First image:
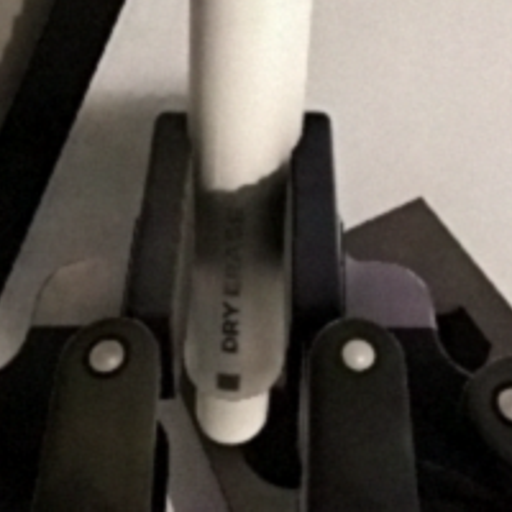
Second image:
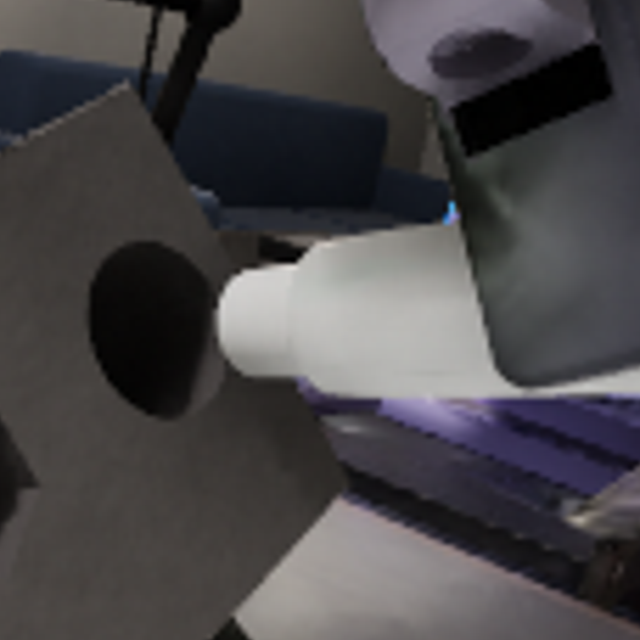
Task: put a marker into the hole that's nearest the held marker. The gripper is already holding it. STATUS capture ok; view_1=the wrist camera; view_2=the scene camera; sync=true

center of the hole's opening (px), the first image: x=293, y=426
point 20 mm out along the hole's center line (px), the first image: x=299, y=365
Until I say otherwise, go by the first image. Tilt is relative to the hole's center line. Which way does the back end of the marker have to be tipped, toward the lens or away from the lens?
Toward the lens
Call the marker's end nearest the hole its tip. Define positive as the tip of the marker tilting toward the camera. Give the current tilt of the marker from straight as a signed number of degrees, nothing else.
10
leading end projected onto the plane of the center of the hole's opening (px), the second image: x=230, y=330
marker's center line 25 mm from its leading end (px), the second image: x=413, y=312
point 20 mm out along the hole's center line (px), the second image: x=281, y=287
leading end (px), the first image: x=232, y=413
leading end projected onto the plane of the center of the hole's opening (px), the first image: x=231, y=424
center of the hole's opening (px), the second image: x=160, y=328
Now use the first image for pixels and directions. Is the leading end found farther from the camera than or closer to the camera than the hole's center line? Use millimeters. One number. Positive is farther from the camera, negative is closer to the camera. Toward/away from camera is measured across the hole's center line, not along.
-0.3
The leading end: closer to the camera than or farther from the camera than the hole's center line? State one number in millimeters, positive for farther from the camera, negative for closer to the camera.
-0.3
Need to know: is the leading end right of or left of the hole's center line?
left
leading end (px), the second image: x=251, y=324
